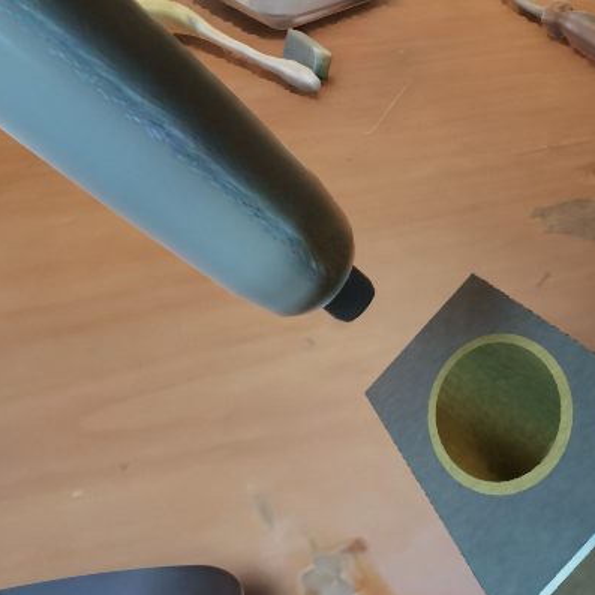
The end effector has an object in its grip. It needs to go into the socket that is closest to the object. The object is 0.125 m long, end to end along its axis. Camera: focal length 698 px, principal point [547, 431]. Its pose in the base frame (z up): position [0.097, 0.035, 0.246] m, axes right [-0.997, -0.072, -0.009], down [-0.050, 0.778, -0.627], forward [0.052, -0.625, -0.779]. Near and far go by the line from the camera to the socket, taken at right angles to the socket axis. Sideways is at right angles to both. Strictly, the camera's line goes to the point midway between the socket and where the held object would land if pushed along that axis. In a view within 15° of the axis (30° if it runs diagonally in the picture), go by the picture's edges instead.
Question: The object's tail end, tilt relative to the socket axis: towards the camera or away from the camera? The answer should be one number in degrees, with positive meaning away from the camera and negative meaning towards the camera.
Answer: 0
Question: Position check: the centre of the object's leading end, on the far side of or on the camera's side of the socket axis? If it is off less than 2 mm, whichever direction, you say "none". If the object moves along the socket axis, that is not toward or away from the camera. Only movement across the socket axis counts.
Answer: far side
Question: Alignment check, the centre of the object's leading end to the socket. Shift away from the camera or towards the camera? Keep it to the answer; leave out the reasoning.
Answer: towards
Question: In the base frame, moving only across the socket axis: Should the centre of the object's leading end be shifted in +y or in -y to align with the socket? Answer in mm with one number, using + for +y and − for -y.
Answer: +3.3
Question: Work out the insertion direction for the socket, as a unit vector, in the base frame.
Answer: [-0.60, 0.00, -0.80]
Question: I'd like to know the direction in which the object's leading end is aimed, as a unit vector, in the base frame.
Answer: [-0.60, 0.00, -0.80]
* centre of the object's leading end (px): [359, 305]
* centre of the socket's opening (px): [492, 405]
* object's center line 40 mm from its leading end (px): [84, 74]
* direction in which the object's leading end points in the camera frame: [0.61, 0.53, 0.59]
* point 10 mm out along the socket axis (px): [449, 368]
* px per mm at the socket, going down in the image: 6.3
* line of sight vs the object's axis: 72°
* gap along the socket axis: 24.7 mm
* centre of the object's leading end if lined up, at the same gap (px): [376, 306]
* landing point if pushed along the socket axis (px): [473, 400]
